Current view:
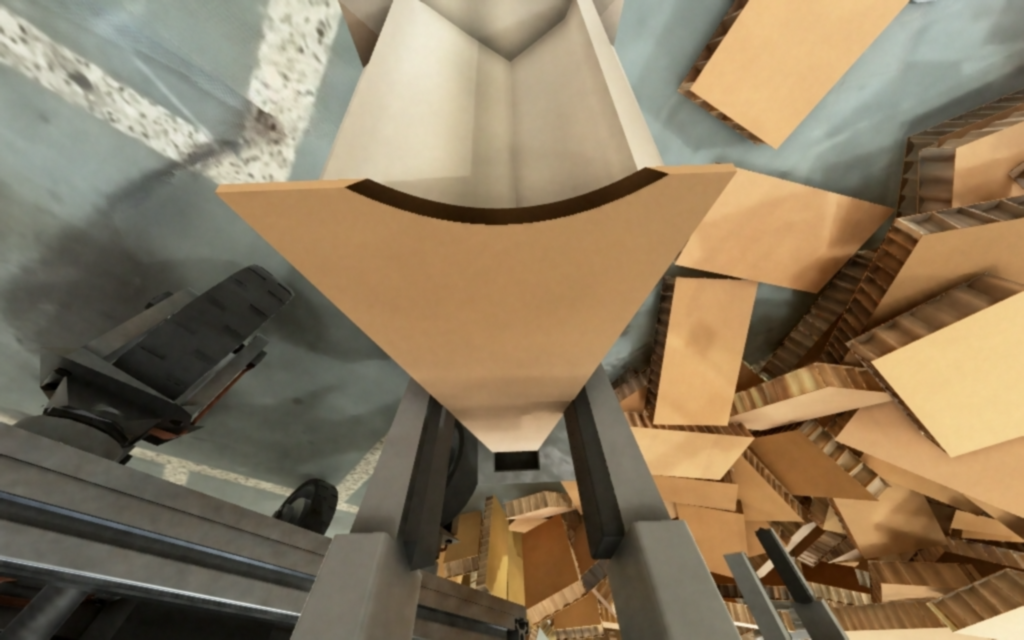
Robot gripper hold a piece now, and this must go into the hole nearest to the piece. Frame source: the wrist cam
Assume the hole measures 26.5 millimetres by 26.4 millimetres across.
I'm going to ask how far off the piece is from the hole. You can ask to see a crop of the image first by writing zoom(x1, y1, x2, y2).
zoom(450, 360, 610, 520)
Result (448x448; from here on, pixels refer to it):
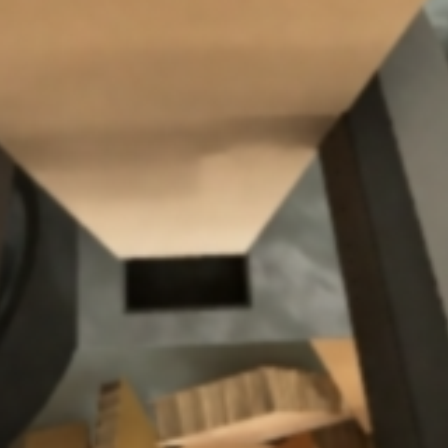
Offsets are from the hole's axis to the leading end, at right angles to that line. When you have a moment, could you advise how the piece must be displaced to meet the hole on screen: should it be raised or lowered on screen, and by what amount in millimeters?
Lowered, 9.9 mm
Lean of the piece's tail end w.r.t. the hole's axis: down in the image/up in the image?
Up
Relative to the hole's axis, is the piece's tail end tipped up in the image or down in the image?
Up
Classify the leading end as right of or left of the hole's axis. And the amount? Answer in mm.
0.9 mm left
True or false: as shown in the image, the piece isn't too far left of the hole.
False
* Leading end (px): [179, 189]
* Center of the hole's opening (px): [184, 240]
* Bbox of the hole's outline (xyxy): [120, 171, 252, 314]
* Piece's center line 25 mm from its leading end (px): [177, 170]
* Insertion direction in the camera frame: [0.01, 0.39, 0.92]
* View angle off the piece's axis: 7.9 degrees
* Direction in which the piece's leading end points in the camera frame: [0.02, 0.47, 0.88]
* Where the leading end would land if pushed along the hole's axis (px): [179, 190]
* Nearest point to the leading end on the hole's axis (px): [184, 240]
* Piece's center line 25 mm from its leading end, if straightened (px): [179, 181]
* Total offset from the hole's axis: 10.0 mm
